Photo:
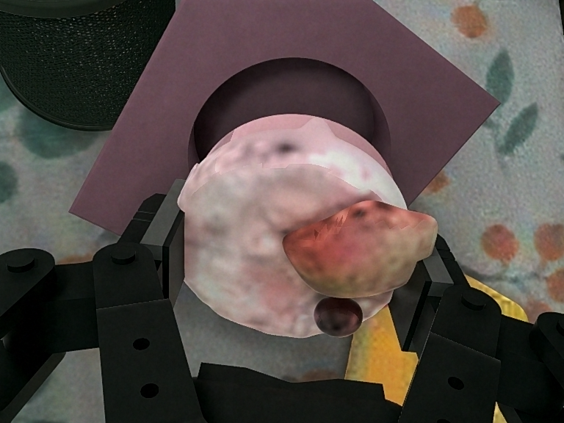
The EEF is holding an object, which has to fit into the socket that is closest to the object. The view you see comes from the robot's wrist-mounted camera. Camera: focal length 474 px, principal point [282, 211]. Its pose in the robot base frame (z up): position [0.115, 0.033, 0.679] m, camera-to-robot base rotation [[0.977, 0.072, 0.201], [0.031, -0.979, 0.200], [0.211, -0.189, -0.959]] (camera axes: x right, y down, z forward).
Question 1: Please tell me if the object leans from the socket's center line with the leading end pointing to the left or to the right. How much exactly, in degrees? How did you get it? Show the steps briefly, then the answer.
Leading end at [295, 201]
30 mm back along its center line: [286, 268]
If it were straight, that would be at [307, 256]
The difference has a component of 22.3 px to the left
At about 3.8 px/mm, that's 22.3 / 3.8 = 5.9 mm
Its back end leans asin(5.9 / 30) = 11° that way, so its leading end points to the right
Answer: right, 11°

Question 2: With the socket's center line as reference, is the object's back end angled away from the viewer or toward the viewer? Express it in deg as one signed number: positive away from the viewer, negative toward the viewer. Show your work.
Leading end at [295, 201]
30 mm back along its center line: [286, 268]
If it were straight, that would be at [307, 256]
The difference has a component of 8.8 px away from the viewer
At about 3.07 px/mm, that's 8.8 / 3.07 = 2.9 mm
Its back end leans asin(2.9 / 30) = 6° that way, so its leading end points toward the viewer
Answer: 6

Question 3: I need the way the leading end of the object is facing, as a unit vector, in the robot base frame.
[0.21, 0.76, -0.62]

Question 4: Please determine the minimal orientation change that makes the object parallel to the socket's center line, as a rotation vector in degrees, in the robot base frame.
[-9, 7, 5]

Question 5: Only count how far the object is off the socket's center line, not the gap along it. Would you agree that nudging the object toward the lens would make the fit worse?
No

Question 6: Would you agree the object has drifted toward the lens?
No

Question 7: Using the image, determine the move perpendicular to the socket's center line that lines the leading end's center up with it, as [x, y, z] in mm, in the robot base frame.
[-1.0, 4.7, 4.0]

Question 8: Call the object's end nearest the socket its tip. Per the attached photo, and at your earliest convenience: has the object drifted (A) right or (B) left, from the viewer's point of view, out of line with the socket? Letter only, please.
B

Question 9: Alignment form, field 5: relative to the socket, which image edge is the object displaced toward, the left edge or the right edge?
Left edge

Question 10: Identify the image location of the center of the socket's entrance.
[290, 161]

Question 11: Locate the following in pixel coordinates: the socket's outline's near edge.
[268, 60]

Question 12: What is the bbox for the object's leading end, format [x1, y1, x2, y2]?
[199, 111, 394, 271]

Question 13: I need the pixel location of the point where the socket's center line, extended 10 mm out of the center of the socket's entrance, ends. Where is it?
[293, 174]

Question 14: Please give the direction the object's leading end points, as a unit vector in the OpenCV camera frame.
[0.10, -0.61, 0.79]

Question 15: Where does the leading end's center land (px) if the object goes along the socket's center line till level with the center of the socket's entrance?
[290, 178]
